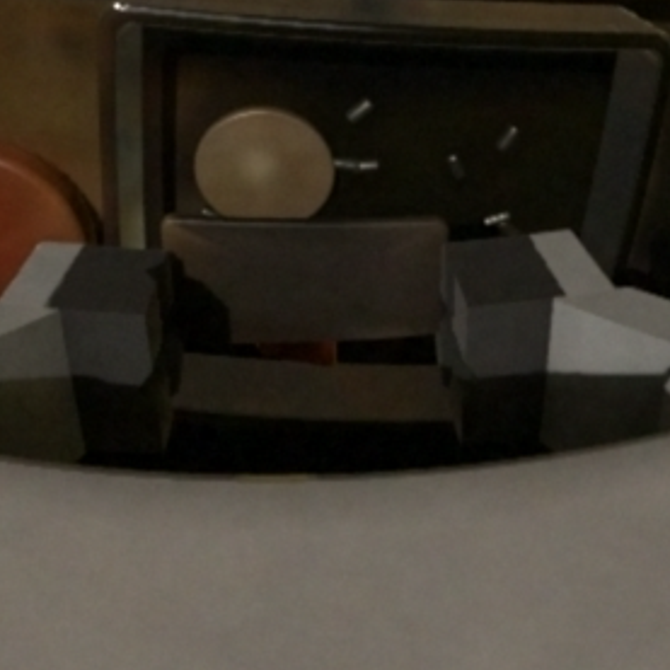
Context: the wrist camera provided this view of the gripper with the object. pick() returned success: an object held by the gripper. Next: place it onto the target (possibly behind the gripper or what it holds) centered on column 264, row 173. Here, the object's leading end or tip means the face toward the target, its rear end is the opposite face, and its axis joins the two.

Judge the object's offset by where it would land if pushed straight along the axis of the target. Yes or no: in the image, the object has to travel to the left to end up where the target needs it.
Yes
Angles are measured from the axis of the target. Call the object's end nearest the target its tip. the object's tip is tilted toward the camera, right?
no
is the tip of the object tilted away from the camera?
yes
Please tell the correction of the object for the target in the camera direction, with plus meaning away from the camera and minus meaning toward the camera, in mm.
+3 mm
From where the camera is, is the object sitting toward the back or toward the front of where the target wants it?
front
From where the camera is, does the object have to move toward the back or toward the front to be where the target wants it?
back
